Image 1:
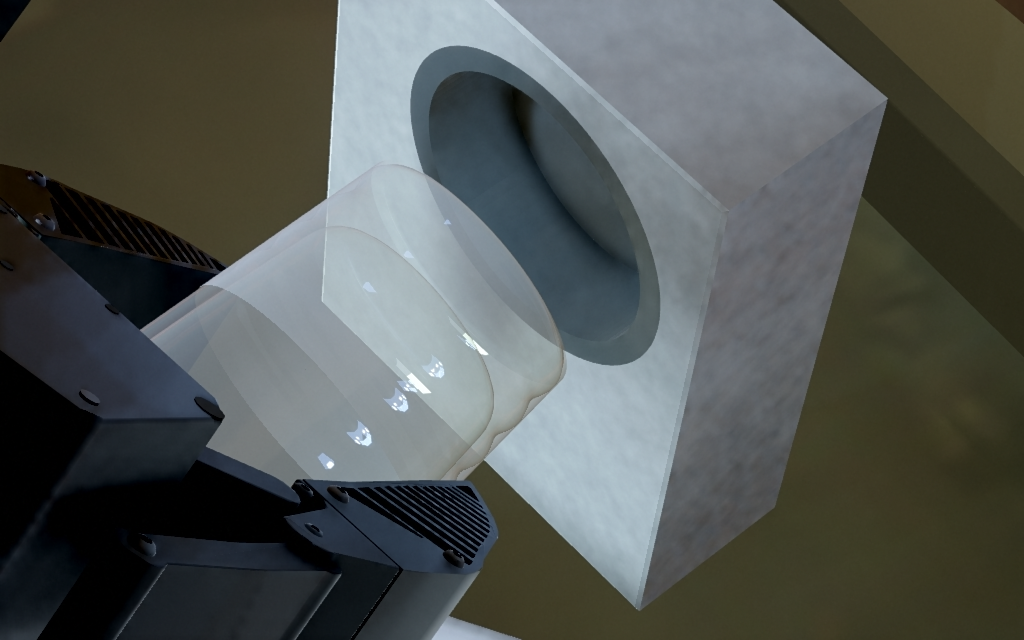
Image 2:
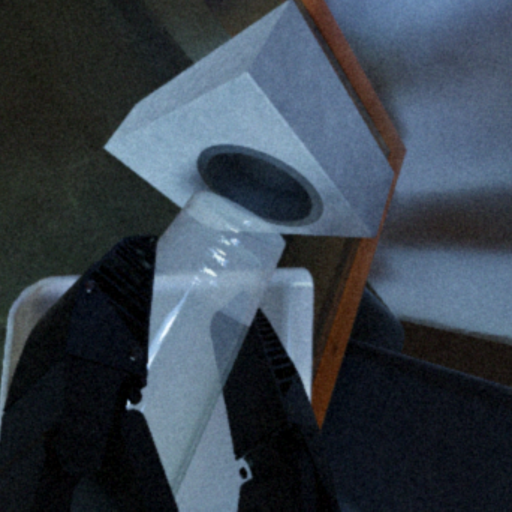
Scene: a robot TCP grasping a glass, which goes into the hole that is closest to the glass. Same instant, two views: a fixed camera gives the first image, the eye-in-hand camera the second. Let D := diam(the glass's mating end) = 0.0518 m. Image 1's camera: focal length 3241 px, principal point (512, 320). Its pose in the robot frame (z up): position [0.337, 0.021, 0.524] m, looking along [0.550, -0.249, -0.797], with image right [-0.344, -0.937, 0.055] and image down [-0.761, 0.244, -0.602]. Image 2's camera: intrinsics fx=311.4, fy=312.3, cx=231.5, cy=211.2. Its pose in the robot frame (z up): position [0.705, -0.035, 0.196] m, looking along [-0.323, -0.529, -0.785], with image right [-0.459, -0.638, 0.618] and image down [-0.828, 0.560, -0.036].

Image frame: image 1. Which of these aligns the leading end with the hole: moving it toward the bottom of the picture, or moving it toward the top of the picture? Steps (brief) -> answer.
Leading end at (472, 269), hole at (531, 208)
Gap along the axis ≈ 14.7 mm
Pushed straight in, it lands at (534, 227)
Its miss has a component of 17.4 px toward the bottom of the picture
Scale that way ≈ 5.74 px/mm
Offset = 17.4 / 5.74 = 3.0 mm
=> up
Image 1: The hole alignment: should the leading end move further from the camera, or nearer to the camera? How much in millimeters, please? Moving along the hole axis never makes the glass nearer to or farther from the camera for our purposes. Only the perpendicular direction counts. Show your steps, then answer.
Image 1: leading end at (472, 269), hole at (531, 208)
Image 2: leading end at (239, 218), hole at (256, 191)
Let g be the gap along the axis, d the offset away from image 1's camera, and s the offset downward in image 1
s ≈ 3.0 mm
In image 1 it looks 14.5 mm out along the axis: 0.89 g + 0.46 d = 14.5
In image 2 it looks -1.6 mm across the axis (right is positive): -0.9 d + 0.44 s = -1.6
Solving: g = 14.6 mm, d = 3.2 mm
=> 3.2 mm nearer
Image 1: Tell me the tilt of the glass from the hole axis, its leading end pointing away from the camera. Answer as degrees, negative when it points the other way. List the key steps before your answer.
If it were straight, the glass would be seen about 64° from end-on
It's seen about 72° from end-on
Its tail end leans 72 - 64 = 8° further from the camera, so its leading end points nearer to the camera
=> -8
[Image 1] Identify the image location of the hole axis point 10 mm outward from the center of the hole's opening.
(489, 237)
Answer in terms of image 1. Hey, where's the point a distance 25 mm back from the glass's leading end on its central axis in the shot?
(365, 360)
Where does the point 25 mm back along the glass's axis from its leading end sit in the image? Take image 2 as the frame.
(212, 264)
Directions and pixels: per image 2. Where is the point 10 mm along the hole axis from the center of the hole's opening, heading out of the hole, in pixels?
(248, 208)
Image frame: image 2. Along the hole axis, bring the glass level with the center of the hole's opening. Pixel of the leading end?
(252, 193)
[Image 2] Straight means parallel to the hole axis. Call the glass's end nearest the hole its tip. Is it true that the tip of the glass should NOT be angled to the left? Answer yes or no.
no
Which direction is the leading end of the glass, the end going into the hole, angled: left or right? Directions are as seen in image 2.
right
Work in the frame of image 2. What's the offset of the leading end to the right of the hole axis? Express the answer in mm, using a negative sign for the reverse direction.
-1.5
